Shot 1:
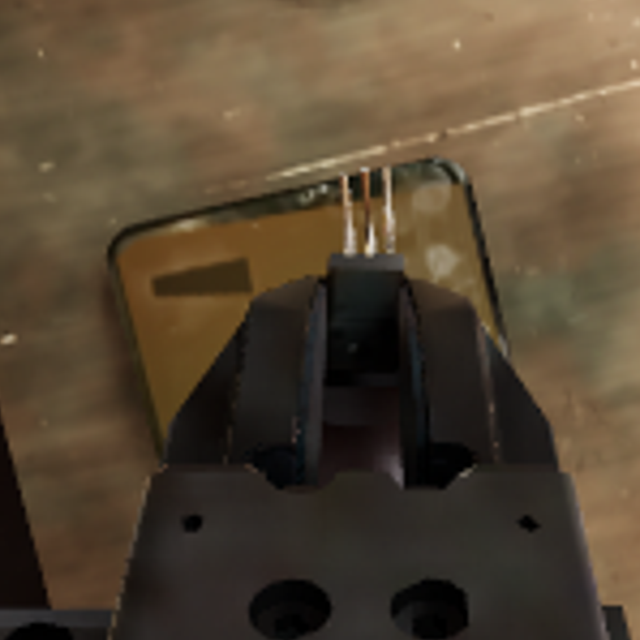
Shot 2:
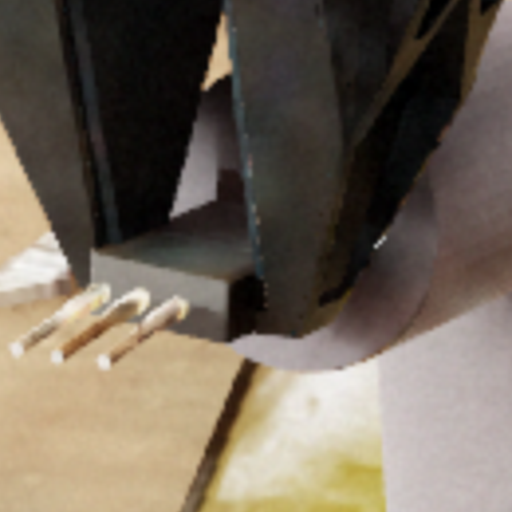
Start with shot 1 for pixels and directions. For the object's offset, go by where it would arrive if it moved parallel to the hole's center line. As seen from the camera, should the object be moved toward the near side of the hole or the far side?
near
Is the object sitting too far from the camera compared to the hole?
Yes
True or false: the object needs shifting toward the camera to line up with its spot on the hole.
True
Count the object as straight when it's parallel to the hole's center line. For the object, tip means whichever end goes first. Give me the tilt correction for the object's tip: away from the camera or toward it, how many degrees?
Away from the camera, 3°
